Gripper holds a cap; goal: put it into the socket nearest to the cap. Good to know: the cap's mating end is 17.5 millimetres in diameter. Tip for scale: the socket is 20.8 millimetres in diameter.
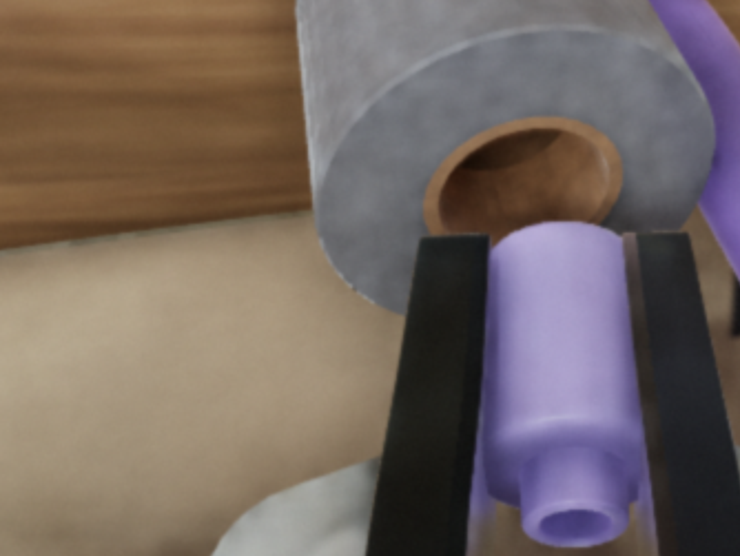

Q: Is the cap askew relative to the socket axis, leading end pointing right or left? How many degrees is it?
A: right, 14°

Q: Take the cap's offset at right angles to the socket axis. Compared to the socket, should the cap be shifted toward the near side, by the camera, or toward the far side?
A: Toward the far side, 5.6 mm.

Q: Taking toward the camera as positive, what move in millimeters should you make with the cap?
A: -5.6 mm
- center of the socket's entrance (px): (525, 195)
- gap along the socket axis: 16.2 mm
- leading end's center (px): (561, 267)
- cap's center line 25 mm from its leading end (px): (570, 516)
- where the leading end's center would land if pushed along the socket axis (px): (524, 160)
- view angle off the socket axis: 47°
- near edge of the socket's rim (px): (504, 134)
